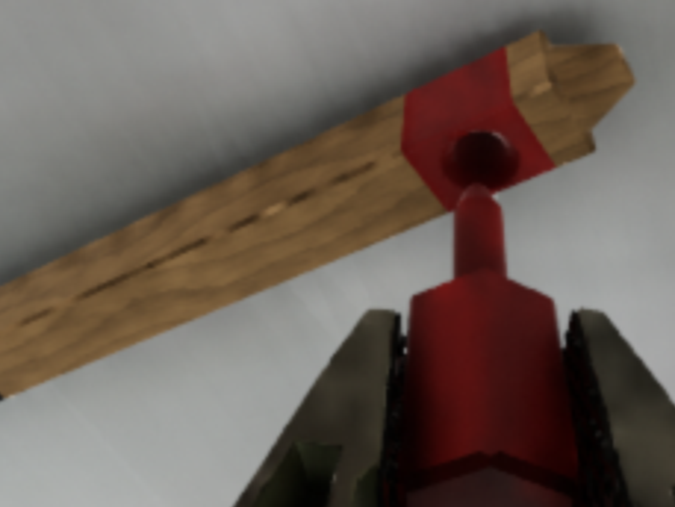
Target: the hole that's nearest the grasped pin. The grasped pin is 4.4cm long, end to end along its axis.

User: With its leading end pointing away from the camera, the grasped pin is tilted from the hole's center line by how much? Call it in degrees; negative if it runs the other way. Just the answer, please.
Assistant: +1
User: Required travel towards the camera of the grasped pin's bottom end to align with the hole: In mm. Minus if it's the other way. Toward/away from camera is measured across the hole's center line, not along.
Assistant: -3.2
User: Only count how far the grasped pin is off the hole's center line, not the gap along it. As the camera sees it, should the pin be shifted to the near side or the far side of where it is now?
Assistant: the far side
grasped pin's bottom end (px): (477, 190)
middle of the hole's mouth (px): (479, 161)
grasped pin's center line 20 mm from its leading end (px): (481, 305)
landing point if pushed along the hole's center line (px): (475, 145)
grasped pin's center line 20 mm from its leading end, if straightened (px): (482, 308)
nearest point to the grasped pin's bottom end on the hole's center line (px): (482, 206)
